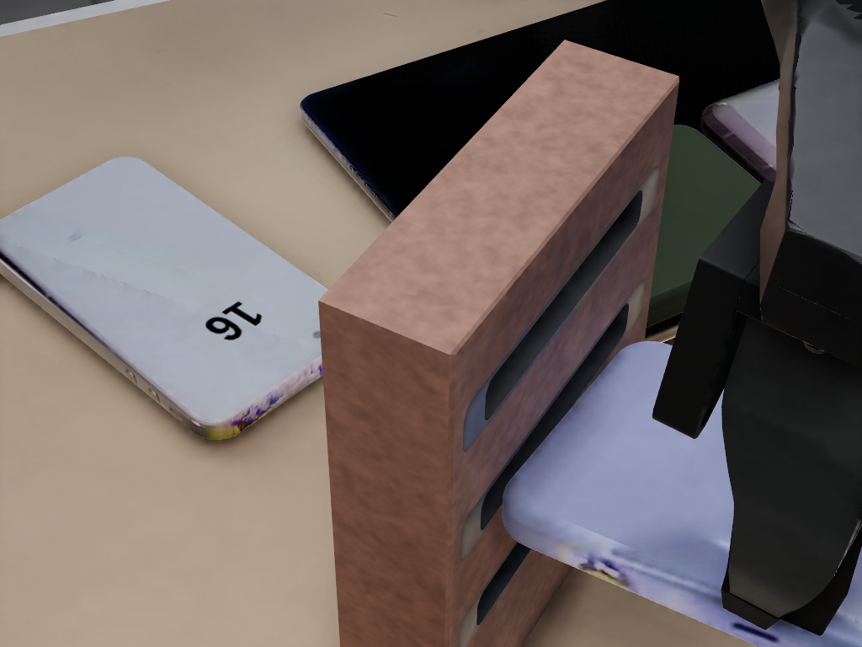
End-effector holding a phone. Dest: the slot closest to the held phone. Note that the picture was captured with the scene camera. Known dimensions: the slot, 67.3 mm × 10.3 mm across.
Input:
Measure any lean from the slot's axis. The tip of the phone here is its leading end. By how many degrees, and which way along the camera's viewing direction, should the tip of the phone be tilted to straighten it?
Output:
3.0° toward the camera

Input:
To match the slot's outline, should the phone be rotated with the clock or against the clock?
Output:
against

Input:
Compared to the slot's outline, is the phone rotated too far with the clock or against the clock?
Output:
with

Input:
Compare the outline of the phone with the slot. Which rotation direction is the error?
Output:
Clockwise

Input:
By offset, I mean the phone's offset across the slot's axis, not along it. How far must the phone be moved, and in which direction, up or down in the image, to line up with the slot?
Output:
2 mm up
